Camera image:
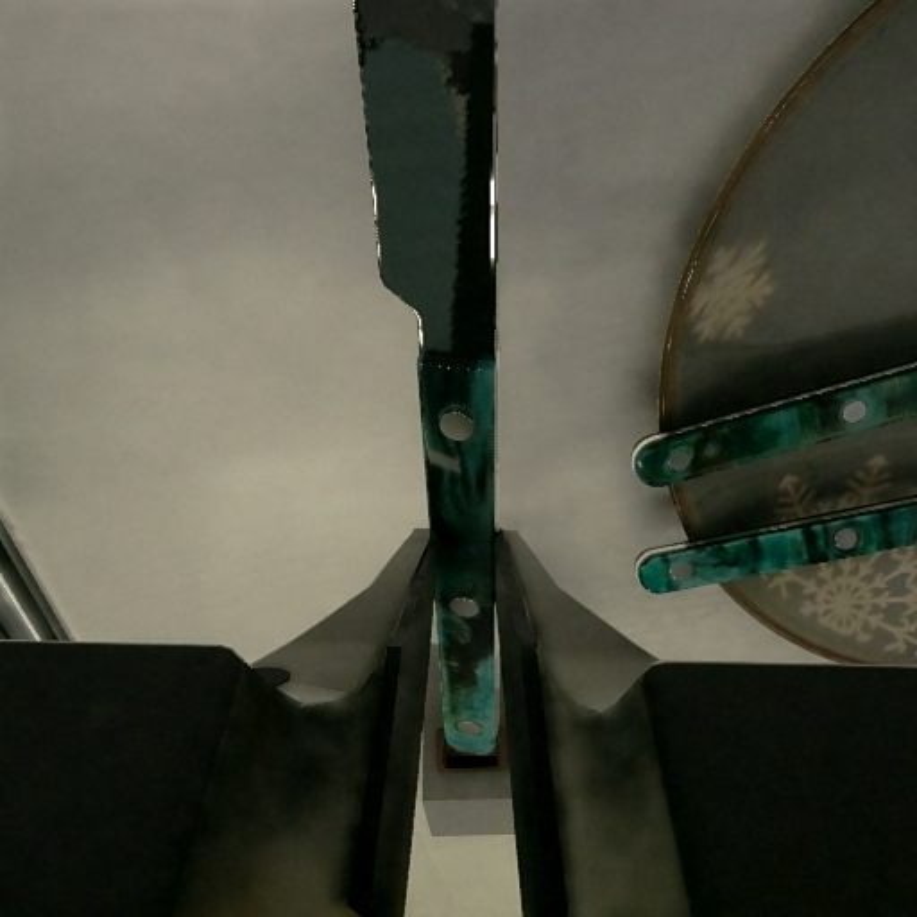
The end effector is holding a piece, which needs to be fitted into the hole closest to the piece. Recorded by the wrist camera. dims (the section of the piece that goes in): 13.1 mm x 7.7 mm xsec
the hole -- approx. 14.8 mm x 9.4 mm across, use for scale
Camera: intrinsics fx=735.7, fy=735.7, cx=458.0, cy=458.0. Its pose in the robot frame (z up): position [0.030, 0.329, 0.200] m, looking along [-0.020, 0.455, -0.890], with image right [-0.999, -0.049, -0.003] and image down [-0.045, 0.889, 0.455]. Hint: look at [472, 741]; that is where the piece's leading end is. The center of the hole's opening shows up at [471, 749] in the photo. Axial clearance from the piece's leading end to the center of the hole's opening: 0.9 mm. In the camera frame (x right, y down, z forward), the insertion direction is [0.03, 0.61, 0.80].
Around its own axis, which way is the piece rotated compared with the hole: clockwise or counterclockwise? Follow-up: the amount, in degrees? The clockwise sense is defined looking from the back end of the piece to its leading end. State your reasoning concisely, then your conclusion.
Across its leading end, its midline runs from [457, 738] to [488, 743]
Matched to the hole, that would run from [456, 741] to [488, 740]
So it's rolled about 13° clockwise
=> Clockwise, 13 deg
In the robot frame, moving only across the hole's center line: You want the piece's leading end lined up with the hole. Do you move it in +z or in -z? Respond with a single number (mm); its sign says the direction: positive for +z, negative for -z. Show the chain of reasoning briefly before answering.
Move right ≈ -0.5 mm, along [-1.00, -0.09, -0.02]
Move away from the camera ≈ -1.8 mm, along [0.05, -0.43, -0.90]
z: -0.5 × -0.02 + -1.8 × -0.9 = 1.6 mm
=> 1.6
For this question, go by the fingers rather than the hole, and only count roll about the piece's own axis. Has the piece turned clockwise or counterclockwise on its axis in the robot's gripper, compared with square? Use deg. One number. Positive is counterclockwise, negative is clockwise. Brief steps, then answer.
Across its leading end, its midline runs from [457, 738] to [488, 743]
Square in the fingers, that would run from [456, 740] to [488, 741]
So it's rolled about 11° clockwise
=> -11
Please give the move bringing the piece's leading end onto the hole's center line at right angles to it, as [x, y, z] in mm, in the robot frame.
[0.4, 0.8, 1.6]
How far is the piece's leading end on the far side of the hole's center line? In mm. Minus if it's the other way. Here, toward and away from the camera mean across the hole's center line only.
1.8
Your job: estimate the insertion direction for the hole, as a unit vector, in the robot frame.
[-0.07, 0.90, -0.43]
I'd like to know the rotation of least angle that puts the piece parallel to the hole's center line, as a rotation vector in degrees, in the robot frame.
[-13, -1, 0]
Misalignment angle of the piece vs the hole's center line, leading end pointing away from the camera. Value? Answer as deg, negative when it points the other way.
-13
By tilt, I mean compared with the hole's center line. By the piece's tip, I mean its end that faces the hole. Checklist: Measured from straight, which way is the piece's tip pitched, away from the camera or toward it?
The tip is pitched 13° toward the camera.
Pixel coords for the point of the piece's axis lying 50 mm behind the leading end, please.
[468, 620]
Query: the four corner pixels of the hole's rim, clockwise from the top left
[442, 731], [498, 729], [500, 767], [442, 768]
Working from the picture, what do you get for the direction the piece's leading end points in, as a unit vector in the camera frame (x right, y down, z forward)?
[0.03, 0.77, 0.64]
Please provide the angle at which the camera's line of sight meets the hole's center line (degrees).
16 deg
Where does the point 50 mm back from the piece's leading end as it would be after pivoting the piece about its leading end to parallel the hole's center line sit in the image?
[470, 668]
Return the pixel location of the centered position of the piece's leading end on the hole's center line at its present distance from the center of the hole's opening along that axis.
[471, 748]
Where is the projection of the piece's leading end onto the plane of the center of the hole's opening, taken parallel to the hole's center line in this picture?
[472, 742]
